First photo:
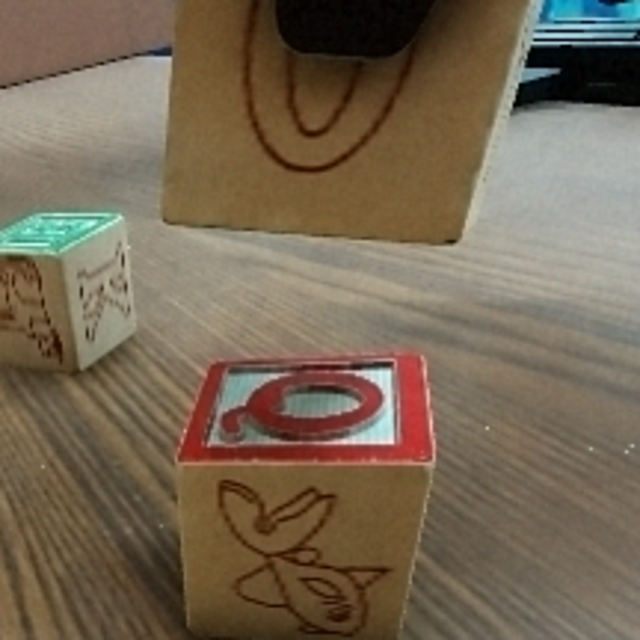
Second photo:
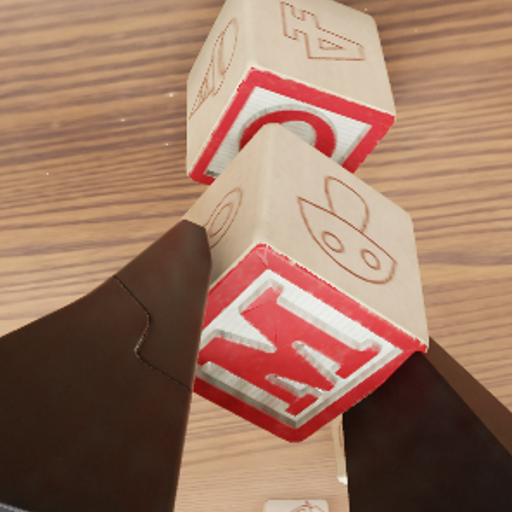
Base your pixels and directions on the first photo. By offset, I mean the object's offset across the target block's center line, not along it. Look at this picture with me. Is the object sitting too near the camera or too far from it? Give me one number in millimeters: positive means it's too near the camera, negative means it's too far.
-2 mm
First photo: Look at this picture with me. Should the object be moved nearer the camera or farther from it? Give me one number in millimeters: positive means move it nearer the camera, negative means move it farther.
+2 mm
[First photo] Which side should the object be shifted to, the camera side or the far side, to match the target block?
The camera side, 2 mm.
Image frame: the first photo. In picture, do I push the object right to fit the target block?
No
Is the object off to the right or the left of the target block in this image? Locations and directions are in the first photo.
The right
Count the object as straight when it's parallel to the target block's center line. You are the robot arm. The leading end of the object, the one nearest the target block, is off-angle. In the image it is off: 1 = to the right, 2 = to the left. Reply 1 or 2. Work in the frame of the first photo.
2
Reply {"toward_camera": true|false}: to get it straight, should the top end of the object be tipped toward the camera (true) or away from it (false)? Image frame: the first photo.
{"toward_camera": true}
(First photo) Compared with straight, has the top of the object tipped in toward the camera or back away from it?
It has tipped 11 degrees back away from the camera.
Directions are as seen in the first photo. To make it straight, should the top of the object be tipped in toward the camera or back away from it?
It should be tipped 11 degrees in toward the camera.
